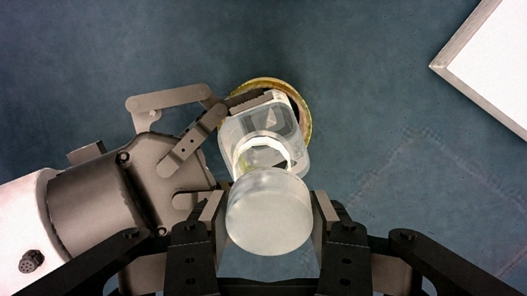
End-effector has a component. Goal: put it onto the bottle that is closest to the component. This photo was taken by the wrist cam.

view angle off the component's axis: 38.4 deg
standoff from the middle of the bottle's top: 29.0 mm
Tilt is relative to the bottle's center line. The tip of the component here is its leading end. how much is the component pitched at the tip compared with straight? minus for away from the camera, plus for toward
+13.7°
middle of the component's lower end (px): (269, 200)
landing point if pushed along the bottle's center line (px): (269, 180)
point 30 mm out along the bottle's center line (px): (259, 191)
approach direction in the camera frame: [0.03, -0.26, 0.96]
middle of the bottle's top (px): (261, 171)
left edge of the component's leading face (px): (228, 198)
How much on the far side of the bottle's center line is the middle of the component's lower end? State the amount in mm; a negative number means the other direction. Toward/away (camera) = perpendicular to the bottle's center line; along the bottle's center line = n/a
5.3
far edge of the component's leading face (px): (267, 231)
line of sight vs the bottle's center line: 19.5 deg
